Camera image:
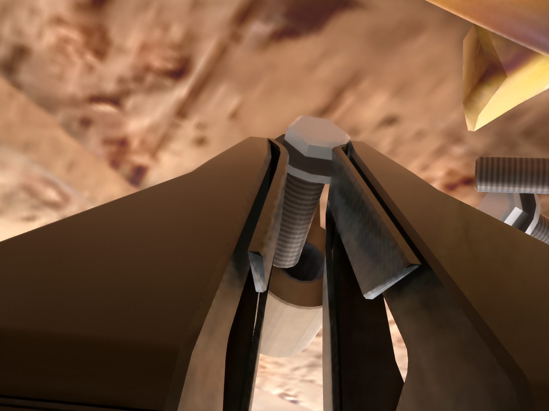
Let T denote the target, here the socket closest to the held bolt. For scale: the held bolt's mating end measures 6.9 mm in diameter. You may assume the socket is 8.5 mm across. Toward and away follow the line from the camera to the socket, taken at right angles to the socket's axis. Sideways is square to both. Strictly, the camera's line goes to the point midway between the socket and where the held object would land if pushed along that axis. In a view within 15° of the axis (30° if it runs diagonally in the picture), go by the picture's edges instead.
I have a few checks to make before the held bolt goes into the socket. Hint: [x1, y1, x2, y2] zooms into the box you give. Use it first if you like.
[140, 120, 350, 330]
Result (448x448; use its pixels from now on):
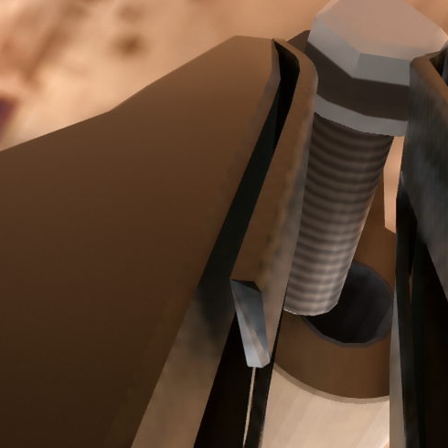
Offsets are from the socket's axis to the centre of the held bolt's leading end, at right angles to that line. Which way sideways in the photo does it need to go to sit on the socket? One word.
right
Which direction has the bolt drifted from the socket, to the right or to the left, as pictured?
It has drifted to the left.
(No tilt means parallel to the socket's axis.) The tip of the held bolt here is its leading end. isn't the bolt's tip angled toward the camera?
yes
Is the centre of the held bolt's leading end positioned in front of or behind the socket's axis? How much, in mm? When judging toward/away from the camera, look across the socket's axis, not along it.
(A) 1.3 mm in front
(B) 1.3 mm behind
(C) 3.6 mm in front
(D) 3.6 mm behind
C
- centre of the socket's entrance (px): (346, 301)
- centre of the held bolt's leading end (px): (296, 293)
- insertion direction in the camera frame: [-0.24, 0.59, 0.78]
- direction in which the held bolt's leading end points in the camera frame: [-0.24, 0.81, 0.53]
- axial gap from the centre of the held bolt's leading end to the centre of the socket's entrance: 2.9 mm
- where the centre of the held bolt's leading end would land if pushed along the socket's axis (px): (288, 311)
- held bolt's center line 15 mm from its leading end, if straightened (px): (345, 190)
